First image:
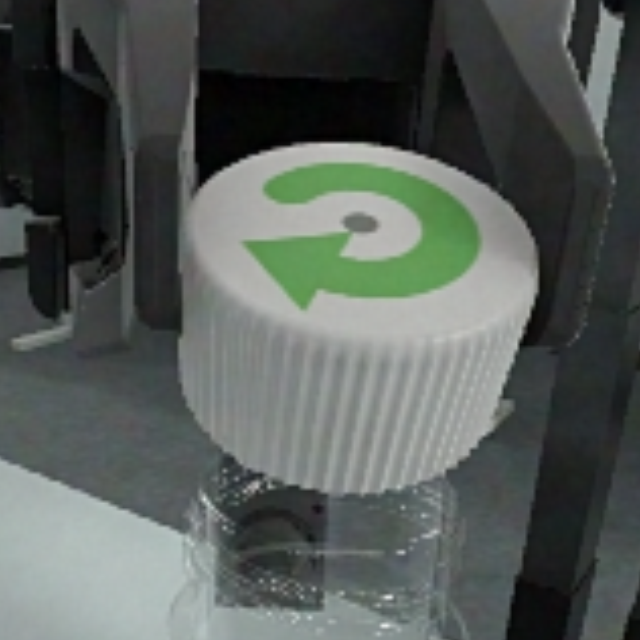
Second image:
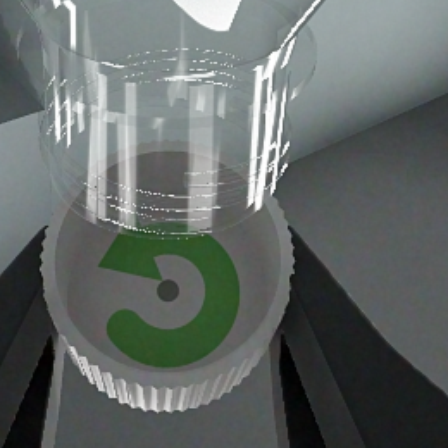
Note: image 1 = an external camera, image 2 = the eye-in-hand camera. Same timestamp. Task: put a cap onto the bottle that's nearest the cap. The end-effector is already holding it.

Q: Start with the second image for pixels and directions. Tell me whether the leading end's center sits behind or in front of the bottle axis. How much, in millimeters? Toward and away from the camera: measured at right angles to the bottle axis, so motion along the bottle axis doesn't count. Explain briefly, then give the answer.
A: Leading end at [168, 251], bottle at [165, 162]
Gap along the axis ≈ 11.4 mm
Pushed straight on, it lands at [171, 179]
Its miss has a component of 16.7 px toward the viewer
Scale that way ≈ 5.29 px/mm
Offset = 16.7 / 5.29 = 3.2 mm
So: in front, 3.2 mm
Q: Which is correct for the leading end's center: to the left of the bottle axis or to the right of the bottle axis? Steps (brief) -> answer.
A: Leading end at [168, 251], bottle at [165, 162]
Gap along the axis ≈ 11.4 mm
Pushed straight on, it lands at [171, 179]
Its miss has a component of 6.2 px to the right
Scale that way ≈ 8.4 px/mm
Offset = 6.2 / 8.4 = 0.7 mm
So: right
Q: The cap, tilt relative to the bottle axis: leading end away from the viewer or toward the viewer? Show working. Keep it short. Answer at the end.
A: Leading end at [168, 251]
10 mm back along its center line: [168, 278]
If it were straight, that would be at [166, 308]
The difference has a component of 25.1 px away from the viewer
At about 5.84 px/mm, that's 25.1 / 5.84 = 4.3 mm
Its rear end leans asin(4.3 / 10) = 25° that way, so its leading end points toward the viewer
So: toward
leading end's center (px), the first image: [336, 369]
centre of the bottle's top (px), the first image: [325, 485]
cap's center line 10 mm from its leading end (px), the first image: [349, 290]
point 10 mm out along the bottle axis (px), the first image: [332, 392]
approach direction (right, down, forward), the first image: [-0.03, 0.93, 0.36]
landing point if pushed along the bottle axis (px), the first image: [329, 471]
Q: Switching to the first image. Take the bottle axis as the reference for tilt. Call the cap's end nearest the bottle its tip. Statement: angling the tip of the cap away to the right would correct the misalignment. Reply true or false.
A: true
